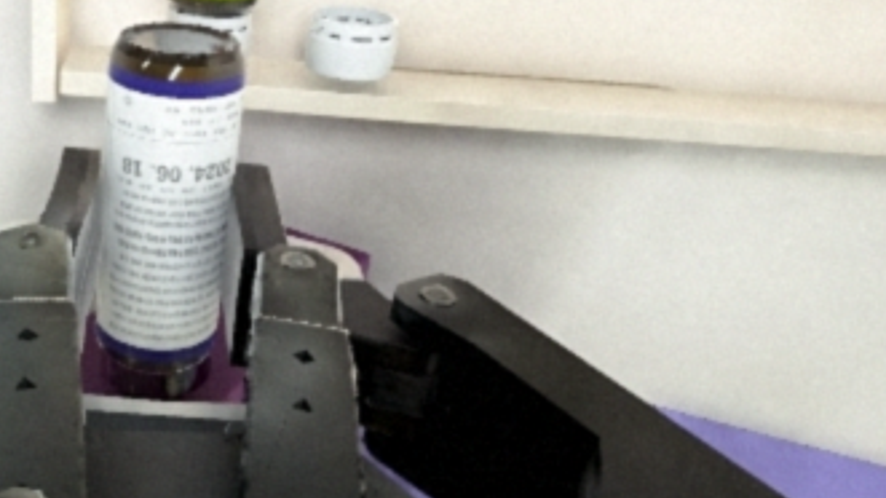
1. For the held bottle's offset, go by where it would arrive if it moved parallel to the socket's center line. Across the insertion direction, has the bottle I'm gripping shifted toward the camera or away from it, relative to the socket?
It has shifted toward the camera.
